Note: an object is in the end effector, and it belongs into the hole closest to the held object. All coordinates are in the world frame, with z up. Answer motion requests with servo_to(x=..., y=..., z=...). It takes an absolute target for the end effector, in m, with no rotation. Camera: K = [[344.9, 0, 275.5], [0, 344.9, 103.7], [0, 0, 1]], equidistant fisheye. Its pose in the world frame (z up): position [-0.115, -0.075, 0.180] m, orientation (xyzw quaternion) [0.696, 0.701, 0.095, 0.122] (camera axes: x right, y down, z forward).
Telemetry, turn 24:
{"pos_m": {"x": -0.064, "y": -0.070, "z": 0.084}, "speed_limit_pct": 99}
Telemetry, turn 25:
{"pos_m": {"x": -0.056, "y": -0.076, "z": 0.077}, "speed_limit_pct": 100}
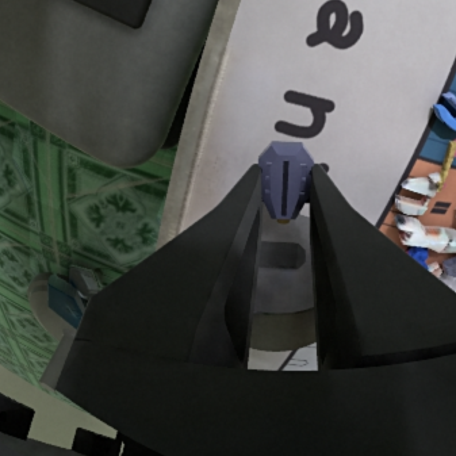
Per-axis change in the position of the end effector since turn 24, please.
{"x": 0.008, "y": -0.006, "z": -0.007}

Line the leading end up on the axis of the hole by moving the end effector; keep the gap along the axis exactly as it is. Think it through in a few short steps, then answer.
Now at {"x": -0.056, "y": -0.076, "z": 0.077}
Move by {"x": 0.000, "y": -0.002, "z": -0.003}
x: -0.056 + 0.000 = -0.056
y: -0.076 - 0.002 = -0.078
z: 0.077 - 0.003 = 0.074
Final answer: servo_to(x=-0.056, y=-0.078, z=0.074)

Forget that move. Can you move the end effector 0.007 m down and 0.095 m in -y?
servo_to(x=-0.056, y=-0.171, z=0.070)
